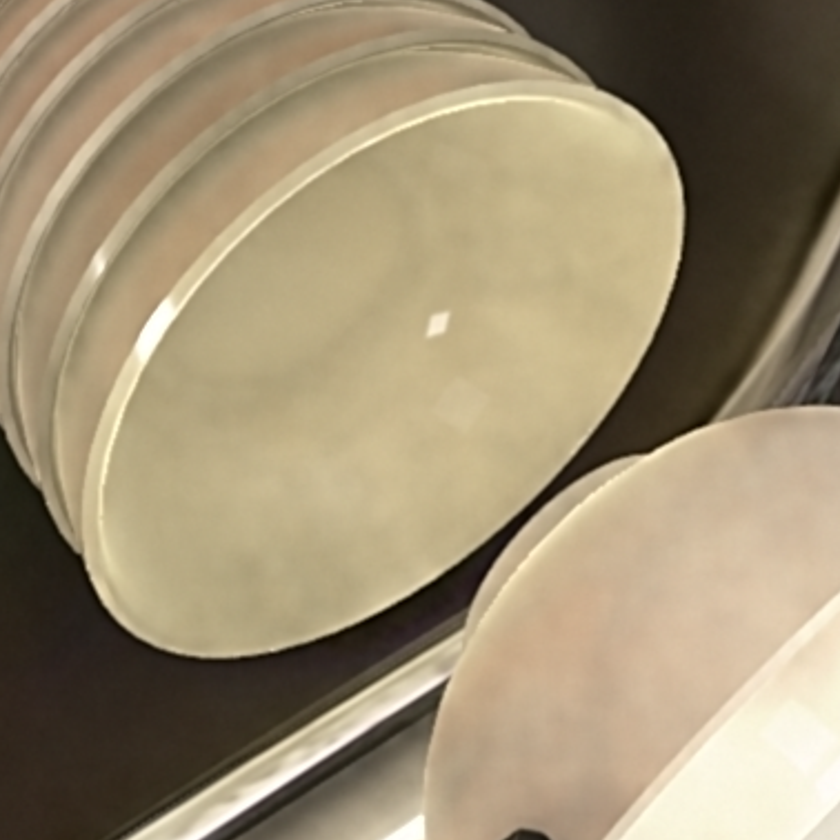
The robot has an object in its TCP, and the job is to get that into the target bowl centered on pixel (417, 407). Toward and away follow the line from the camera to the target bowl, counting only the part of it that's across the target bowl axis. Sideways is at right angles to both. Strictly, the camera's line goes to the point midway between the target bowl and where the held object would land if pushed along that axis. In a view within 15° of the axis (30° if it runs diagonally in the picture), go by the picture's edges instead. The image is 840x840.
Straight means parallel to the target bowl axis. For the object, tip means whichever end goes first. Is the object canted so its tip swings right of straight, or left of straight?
Left
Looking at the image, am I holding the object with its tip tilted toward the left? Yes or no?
Yes
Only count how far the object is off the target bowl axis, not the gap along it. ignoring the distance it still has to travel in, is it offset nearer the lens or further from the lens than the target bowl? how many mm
further from the lens, 23.7 mm
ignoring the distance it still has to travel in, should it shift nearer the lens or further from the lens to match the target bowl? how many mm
nearer the lens, 23.7 mm
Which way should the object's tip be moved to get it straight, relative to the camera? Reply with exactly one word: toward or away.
toward
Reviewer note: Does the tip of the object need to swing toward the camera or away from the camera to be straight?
The tip needs to swing 6° toward the camera.
